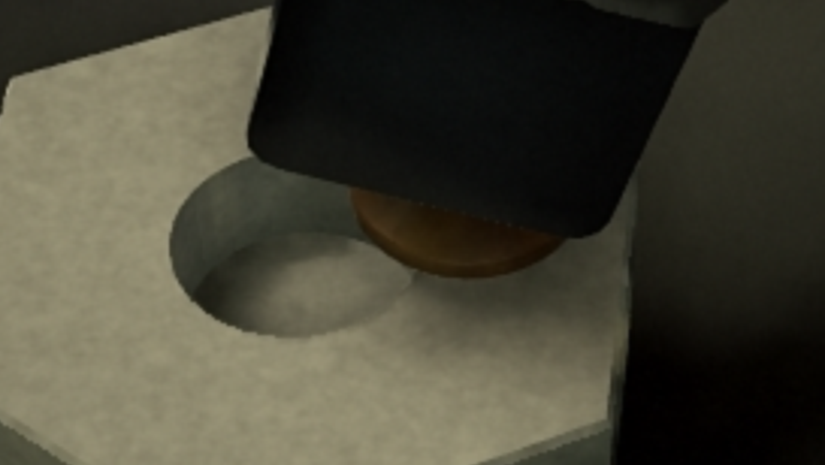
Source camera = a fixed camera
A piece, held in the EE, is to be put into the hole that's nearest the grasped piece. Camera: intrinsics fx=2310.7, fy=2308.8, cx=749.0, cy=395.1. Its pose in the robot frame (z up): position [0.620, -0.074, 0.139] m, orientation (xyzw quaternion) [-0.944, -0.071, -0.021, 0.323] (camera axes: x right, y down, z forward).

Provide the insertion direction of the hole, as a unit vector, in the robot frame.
[0.00, 0.00, -1.00]
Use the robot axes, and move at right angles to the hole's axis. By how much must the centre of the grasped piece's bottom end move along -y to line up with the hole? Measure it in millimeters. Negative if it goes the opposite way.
4
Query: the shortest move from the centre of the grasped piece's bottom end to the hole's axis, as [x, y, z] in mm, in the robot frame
[-10.2, -4.5, 0.0]
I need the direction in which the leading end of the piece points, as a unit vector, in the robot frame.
[0.00, 0.00, -1.00]
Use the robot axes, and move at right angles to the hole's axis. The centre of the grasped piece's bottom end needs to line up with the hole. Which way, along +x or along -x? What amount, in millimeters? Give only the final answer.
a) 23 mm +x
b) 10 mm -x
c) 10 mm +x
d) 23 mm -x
b
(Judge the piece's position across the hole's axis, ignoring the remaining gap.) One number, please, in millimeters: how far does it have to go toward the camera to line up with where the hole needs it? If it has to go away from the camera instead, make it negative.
+2 mm
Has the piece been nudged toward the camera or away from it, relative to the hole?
Away from it
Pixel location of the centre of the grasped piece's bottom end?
(468, 193)
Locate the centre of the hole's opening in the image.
(297, 240)
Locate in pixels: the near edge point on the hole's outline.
(300, 337)
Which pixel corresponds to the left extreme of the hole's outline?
(168, 246)
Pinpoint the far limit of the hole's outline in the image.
(294, 148)
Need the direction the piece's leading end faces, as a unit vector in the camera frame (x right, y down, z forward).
[-0.09, 0.61, 0.79]
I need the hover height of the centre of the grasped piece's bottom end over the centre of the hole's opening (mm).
2 mm
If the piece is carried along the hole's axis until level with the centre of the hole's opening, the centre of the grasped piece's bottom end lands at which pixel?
(469, 212)
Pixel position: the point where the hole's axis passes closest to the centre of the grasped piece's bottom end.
(295, 220)
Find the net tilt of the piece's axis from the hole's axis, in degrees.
0°
